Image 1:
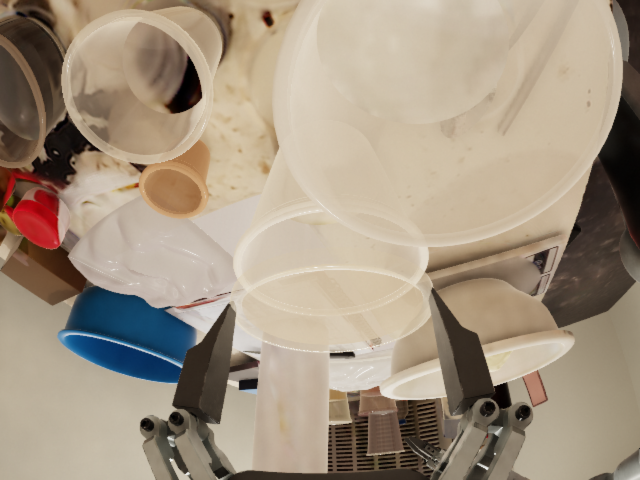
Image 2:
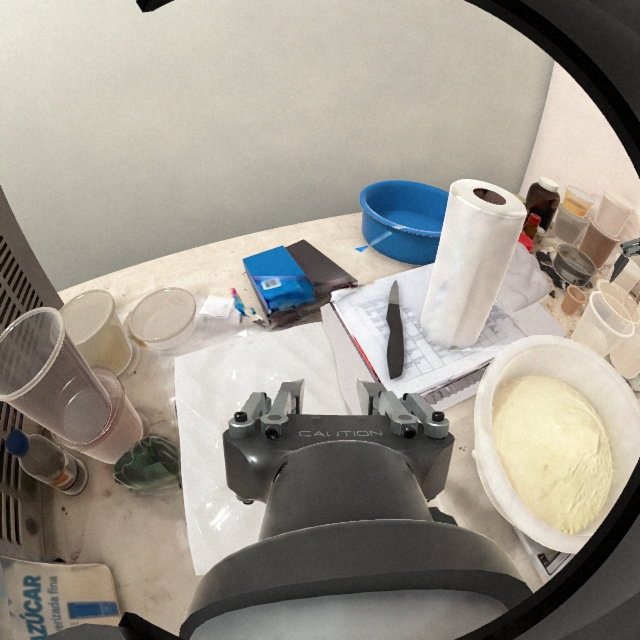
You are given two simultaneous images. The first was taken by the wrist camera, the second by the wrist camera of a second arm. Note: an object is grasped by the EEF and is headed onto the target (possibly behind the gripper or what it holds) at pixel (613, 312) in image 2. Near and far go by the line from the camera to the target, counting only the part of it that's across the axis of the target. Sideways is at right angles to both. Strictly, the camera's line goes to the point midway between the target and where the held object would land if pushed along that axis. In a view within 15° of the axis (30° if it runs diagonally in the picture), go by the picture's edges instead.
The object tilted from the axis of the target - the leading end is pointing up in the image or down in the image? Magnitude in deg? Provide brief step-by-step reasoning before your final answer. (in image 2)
Leading end at [618, 304]
10 mm back along its center line: [621, 299]
If it were straight, that would be at [621, 300]
The difference has a component of 0.1 px up in the image
At about 0.55 px/mm, that's 0.1 / 0.55 = 0.2 mm
Its rear end leans asin(0.2 / 10) = 1° that way, so its leading end points down in the image
=> down, 1°
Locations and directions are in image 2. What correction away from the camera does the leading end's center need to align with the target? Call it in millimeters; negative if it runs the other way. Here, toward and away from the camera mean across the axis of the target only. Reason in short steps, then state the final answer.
Image 2: leading end at [618, 304], target at [613, 312]
Image 1: leading end at [332, 308], target at [331, 275]
Let g be the gap along the axis, d the offset away from image 2's camera, and s the offset downward in image 2
s ≈ -0.8 mm
In image 2 it looks 17.7 mm out along the axis: 0.9 g + 0.43 d = 17.7
In image 1 it looks 17.4 mm out along the axis: 0.85 g - 0.48 d - 0.23 s = 17.4
Solving: g = 19.9 mm, d = -0.6 mm
=> 0.6
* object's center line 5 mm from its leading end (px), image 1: [332, 316]
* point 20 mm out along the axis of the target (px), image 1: [333, 307]
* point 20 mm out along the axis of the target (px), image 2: [619, 304]
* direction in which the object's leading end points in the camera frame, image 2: [-0.01, 0.68, 0.73]
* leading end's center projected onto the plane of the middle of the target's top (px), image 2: [613, 312]
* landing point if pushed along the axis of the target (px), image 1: [331, 276]
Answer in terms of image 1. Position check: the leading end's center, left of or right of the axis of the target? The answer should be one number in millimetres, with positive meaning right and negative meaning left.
-0.4
